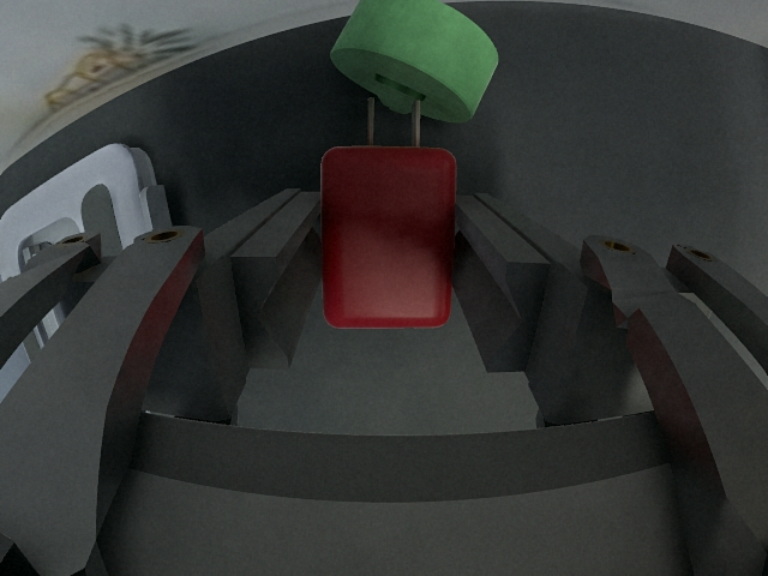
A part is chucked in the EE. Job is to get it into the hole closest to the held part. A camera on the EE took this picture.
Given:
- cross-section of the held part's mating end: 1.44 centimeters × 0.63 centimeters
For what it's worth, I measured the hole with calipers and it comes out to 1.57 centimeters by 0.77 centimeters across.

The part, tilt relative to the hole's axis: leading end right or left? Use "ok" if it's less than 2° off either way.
left

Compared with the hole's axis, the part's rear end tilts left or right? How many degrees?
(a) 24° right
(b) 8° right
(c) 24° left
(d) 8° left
a

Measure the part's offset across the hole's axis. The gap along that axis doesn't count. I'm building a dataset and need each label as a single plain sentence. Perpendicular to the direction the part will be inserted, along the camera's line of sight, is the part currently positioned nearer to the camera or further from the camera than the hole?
It is positioned nearer to the camera.

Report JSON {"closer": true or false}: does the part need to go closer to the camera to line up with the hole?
{"closer": false}

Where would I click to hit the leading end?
[393, 99]

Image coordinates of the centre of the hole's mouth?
[399, 87]

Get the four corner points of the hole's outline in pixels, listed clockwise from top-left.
[374, 72], [426, 95], [423, 102], [374, 80]

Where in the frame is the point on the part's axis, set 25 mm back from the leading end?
[392, 187]

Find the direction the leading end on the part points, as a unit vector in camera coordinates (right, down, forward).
[0.01, -0.97, -0.26]

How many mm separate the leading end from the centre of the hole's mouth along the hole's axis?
5 mm
